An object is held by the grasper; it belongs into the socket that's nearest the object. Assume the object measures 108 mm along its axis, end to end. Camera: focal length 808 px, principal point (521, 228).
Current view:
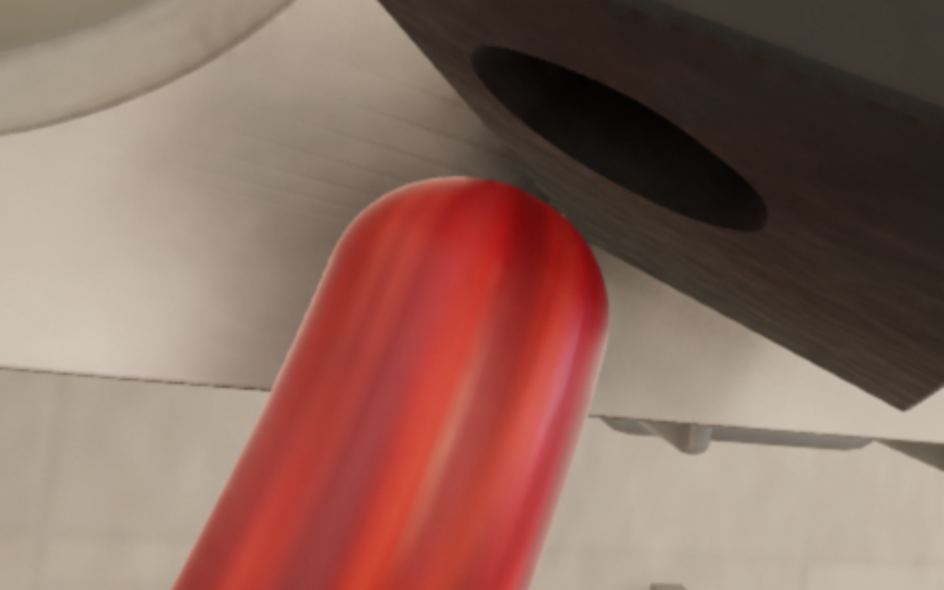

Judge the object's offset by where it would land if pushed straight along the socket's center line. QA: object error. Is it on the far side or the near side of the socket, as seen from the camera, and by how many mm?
Far side, 9.9 mm
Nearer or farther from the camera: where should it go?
nearer
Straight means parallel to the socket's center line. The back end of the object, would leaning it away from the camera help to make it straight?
Yes
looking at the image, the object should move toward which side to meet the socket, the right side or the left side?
the right side
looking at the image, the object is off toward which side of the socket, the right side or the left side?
the left side
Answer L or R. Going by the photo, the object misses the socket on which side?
L
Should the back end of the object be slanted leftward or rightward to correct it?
It should be slanted leftward.
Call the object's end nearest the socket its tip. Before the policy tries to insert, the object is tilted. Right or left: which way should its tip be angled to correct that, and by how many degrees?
Right, 3 degrees
